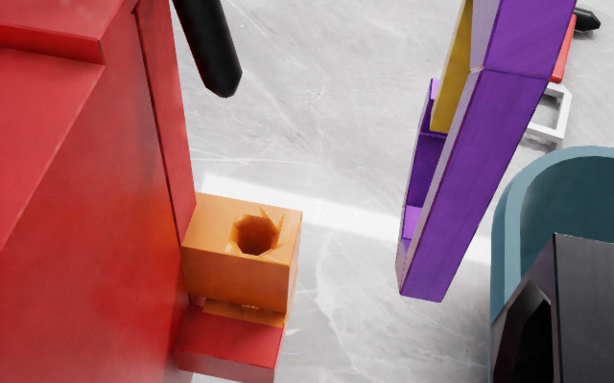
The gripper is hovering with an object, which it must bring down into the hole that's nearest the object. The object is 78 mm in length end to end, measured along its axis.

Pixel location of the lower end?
(227, 93)
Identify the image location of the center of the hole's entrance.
(254, 236)
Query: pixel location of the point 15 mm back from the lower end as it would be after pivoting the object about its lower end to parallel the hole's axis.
(223, 26)
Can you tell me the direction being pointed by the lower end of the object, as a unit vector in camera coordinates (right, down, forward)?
[0.17, 0.66, 0.73]
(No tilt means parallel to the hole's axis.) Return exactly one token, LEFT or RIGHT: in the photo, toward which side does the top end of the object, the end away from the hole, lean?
LEFT
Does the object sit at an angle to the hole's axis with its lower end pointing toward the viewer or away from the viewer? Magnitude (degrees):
toward, 7 deg
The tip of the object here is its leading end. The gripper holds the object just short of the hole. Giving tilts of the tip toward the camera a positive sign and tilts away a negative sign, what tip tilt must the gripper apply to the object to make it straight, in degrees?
-7°
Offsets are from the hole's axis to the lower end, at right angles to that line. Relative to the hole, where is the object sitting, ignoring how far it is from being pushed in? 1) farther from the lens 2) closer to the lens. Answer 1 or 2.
1
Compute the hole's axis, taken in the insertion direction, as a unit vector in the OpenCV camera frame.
[-0.06, 0.59, 0.80]
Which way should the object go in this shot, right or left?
It should go right.
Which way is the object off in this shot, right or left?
It's off to the left.
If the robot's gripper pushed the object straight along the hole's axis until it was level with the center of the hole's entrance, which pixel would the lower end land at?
(236, 233)
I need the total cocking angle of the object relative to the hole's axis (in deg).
14 deg
